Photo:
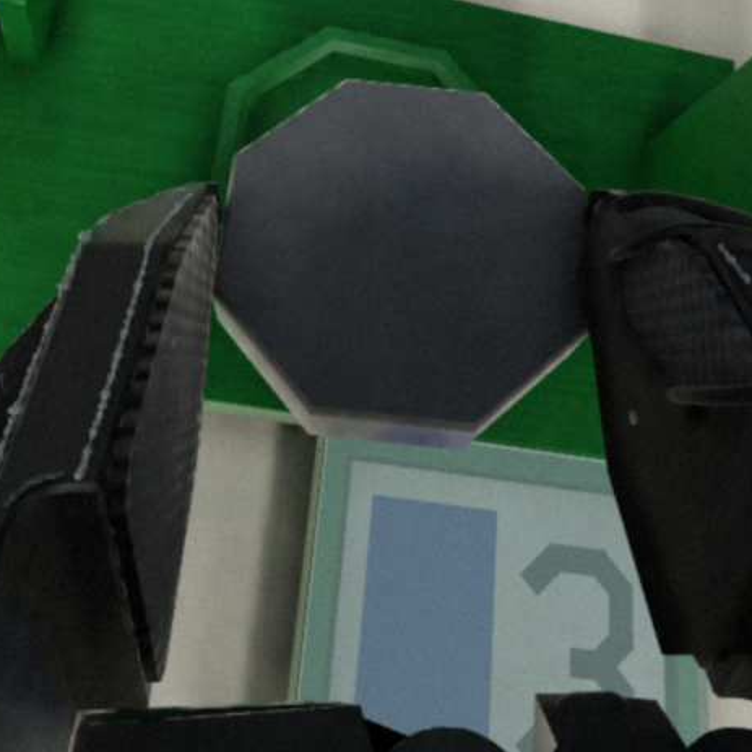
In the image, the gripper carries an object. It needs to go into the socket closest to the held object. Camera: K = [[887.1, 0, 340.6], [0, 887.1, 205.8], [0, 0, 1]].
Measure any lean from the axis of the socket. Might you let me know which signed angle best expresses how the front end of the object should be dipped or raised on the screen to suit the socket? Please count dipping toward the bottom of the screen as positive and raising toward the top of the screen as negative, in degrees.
-4°
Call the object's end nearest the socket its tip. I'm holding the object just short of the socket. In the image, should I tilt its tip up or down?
Up
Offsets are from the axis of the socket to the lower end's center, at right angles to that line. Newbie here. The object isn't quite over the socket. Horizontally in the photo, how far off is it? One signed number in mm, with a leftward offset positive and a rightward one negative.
+4 mm
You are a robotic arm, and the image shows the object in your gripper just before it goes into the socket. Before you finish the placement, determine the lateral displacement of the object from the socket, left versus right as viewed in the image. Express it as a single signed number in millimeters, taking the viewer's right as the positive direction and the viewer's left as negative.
-4 mm
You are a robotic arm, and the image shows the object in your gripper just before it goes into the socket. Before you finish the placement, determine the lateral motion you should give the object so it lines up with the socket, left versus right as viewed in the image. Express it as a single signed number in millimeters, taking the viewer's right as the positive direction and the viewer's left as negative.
+4 mm
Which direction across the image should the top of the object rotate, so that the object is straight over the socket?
Right
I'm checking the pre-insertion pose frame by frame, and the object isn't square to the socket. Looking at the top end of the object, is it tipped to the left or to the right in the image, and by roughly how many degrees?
To the left, about 9°
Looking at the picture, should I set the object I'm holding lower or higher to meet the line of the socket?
higher
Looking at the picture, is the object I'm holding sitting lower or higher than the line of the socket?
lower
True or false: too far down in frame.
True
